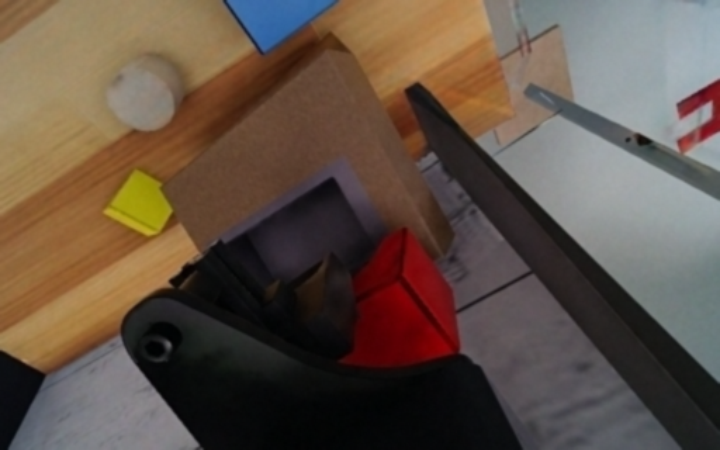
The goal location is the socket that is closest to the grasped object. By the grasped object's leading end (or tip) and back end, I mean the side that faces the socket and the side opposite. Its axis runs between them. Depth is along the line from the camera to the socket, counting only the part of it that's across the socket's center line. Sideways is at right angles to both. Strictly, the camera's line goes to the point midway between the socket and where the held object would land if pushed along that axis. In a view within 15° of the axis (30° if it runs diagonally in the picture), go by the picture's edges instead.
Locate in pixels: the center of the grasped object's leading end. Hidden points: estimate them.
(357, 299)
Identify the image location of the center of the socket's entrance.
(293, 250)
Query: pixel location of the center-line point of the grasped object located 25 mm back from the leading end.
(344, 348)
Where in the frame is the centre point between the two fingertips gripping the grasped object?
(340, 321)
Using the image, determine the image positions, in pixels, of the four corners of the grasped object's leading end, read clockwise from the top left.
(268, 305), (406, 225), (454, 291), (317, 359)
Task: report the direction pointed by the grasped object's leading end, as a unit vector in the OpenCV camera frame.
[0.14, -0.42, 0.90]
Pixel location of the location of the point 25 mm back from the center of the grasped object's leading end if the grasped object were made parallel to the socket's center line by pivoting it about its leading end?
(325, 338)
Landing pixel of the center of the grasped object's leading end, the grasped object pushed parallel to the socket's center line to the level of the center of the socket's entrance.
(371, 281)
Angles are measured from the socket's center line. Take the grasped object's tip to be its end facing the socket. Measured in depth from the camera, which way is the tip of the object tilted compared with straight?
Away from the camera
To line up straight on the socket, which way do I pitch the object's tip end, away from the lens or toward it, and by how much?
Toward the lens, 4.9°
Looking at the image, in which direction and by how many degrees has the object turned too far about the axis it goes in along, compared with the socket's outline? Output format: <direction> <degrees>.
counterclockwise 2.1
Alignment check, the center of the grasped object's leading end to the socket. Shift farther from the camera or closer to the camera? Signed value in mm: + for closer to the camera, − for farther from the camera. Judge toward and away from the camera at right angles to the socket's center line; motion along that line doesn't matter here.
-17.3
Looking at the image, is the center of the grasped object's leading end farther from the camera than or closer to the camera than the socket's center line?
closer
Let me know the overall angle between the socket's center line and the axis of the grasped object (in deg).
14.6°
